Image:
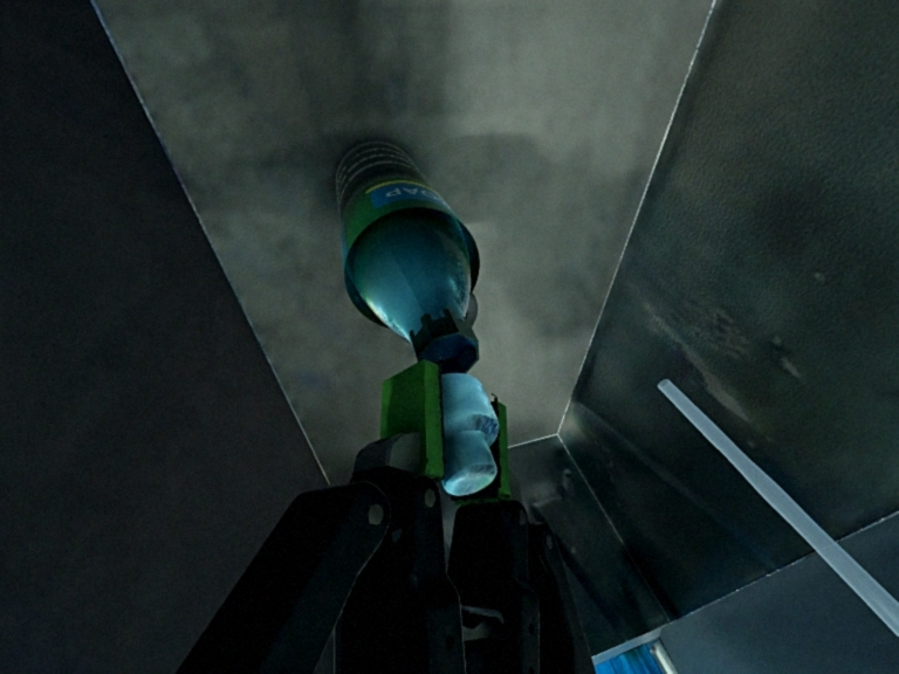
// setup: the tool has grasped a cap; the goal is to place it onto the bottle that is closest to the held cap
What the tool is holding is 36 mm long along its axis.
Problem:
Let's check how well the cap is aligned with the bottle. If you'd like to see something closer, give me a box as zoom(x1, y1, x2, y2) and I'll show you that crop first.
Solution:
zoom(320, 280, 530, 490)
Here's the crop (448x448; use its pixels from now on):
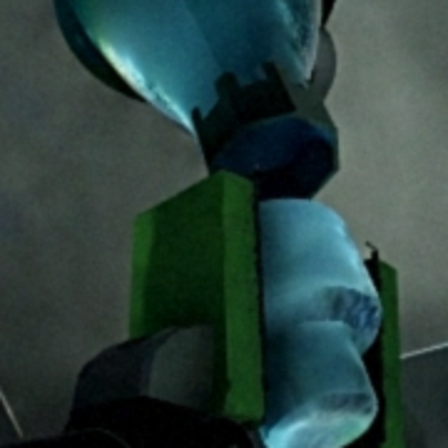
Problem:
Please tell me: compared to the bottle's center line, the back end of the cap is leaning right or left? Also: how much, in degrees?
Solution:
1° right
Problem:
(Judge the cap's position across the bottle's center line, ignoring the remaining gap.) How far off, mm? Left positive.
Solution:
8.9 mm
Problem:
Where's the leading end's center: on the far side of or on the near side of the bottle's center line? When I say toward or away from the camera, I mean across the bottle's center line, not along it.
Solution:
Far side
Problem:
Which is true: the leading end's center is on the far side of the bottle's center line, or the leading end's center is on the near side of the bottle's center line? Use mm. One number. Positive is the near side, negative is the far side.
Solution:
-6.5
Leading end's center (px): [262, 258]
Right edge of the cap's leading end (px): [345, 226]
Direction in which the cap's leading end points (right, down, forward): [-0.29, -0.62, 0.73]
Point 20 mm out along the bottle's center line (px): [306, 240]
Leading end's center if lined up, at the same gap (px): [298, 222]
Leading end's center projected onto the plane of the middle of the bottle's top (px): [243, 202]
